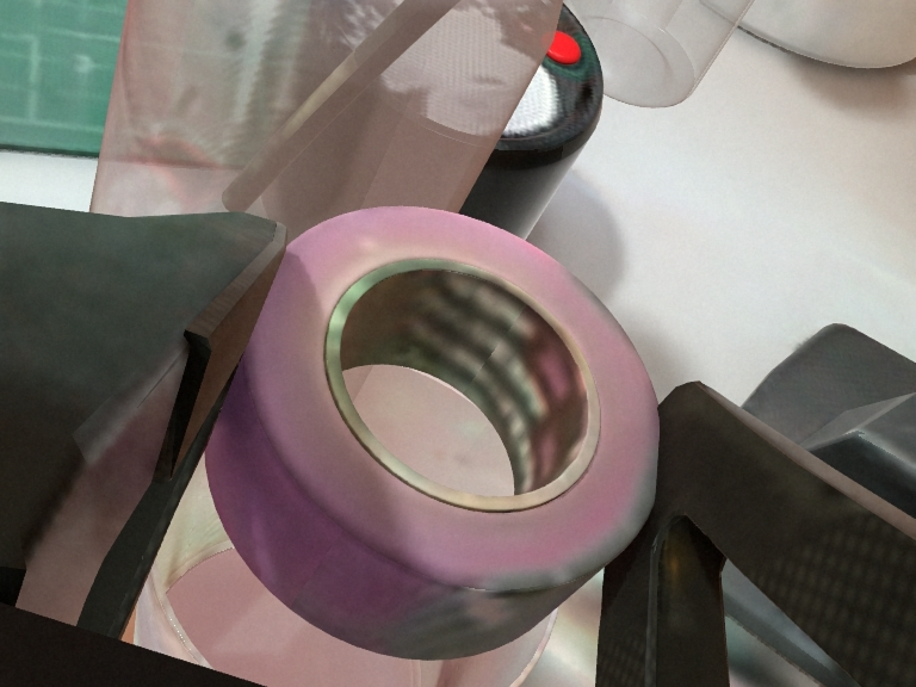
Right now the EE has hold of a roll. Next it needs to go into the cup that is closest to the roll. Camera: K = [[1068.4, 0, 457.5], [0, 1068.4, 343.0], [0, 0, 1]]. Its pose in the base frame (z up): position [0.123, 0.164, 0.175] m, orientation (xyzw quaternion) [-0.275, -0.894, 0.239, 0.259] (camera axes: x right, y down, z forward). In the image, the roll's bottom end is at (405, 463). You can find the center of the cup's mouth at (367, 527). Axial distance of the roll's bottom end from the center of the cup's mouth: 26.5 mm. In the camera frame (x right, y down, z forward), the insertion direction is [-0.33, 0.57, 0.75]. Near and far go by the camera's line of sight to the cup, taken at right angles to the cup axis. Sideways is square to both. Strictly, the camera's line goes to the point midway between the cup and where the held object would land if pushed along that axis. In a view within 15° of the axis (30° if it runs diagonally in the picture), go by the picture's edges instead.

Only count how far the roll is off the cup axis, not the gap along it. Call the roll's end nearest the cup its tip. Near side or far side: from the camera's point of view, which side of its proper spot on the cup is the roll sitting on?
Near side
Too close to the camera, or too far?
Too close.
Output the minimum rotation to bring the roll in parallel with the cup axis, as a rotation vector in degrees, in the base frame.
[2, 3, 0]
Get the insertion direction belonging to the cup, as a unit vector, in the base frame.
[0.00, 0.00, -1.00]
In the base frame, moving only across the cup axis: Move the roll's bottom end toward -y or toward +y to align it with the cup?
-y
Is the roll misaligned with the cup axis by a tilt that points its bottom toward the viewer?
yes
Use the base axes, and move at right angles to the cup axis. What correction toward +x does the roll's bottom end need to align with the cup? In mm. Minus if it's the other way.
-6.0
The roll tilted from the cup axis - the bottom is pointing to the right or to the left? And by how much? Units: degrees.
3 degrees left
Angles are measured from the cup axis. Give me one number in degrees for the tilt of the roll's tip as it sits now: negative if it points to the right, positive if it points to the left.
+3°
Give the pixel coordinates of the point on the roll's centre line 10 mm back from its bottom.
(441, 414)
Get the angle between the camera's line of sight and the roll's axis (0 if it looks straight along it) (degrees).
36
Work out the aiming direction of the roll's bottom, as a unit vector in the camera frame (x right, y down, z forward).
[-0.38, 0.57, 0.73]
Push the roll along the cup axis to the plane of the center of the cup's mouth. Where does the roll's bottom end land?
(343, 567)
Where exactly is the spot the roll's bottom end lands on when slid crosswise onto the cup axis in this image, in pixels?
(431, 420)
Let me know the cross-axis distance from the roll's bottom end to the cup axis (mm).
6.6
